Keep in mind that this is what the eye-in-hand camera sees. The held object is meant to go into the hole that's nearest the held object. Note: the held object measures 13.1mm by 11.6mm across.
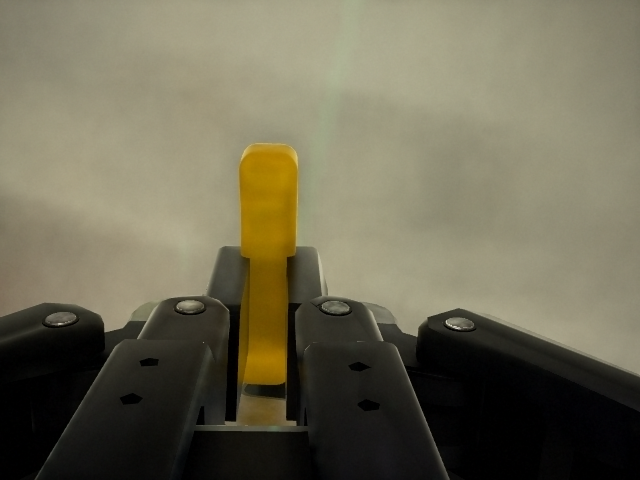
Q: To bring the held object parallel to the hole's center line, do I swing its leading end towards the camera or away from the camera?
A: Towards
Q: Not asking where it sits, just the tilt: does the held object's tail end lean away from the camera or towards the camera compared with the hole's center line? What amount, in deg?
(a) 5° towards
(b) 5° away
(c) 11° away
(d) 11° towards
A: d
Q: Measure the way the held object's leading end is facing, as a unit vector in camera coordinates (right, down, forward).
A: [-0.04, 0.91, 0.40]
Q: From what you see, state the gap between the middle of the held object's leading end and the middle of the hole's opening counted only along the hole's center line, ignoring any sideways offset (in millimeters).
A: 1.5 mm
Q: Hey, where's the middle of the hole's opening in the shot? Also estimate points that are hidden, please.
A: (282, 382)
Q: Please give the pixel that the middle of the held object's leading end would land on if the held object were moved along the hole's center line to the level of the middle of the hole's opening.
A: (265, 380)
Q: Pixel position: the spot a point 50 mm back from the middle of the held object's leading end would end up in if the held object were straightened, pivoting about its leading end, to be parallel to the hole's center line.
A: (272, 150)
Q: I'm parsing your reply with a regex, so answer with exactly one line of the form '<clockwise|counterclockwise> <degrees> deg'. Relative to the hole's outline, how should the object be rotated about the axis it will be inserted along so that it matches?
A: clockwise 11 deg
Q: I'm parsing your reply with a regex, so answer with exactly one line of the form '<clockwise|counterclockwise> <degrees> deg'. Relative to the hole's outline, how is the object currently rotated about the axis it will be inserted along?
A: counterclockwise 11 deg
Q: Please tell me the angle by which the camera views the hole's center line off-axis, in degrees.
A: 66°
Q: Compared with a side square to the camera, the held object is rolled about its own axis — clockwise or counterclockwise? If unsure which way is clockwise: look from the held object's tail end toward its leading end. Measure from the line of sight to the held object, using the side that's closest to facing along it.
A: Clockwise
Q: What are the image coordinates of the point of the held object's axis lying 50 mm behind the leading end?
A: (268, 160)
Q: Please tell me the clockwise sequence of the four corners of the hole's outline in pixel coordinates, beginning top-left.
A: (260, 365), (321, 372), (307, 401), (241, 393)
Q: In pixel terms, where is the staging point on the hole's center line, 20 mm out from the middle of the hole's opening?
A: (285, 297)
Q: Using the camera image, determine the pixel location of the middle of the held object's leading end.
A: (265, 374)
